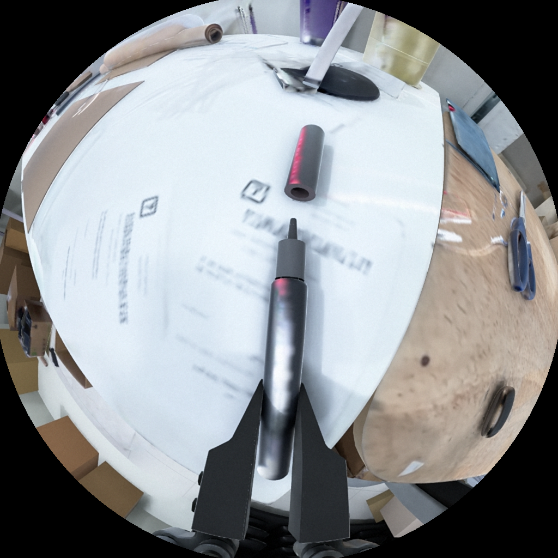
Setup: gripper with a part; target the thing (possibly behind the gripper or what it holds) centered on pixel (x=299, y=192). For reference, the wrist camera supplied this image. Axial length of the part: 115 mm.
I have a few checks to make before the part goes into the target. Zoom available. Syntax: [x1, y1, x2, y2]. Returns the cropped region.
[210, 140, 370, 300]
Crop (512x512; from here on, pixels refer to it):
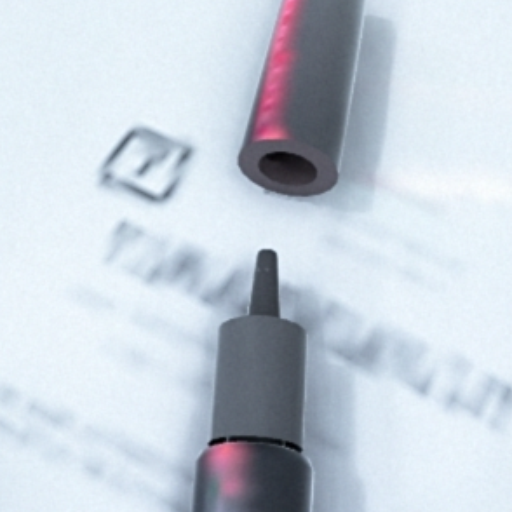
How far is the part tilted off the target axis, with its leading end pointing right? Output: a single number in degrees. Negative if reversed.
-8
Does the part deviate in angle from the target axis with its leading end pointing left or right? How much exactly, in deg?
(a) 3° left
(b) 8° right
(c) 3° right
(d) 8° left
d
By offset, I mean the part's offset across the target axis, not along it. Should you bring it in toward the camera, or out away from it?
Out away from it
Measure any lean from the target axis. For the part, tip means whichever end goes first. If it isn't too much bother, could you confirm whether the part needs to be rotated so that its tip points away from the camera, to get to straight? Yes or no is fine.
No
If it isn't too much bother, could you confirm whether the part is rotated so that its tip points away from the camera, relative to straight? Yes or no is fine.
Yes
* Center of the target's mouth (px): (287, 169)
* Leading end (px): (267, 252)
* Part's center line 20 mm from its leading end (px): (259, 390)
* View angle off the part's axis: 59°
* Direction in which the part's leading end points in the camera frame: [0.08, -0.97, 0.23]
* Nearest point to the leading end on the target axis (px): (268, 259)
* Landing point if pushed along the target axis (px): (287, 161)
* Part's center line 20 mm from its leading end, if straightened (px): (236, 391)
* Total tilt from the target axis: 10°
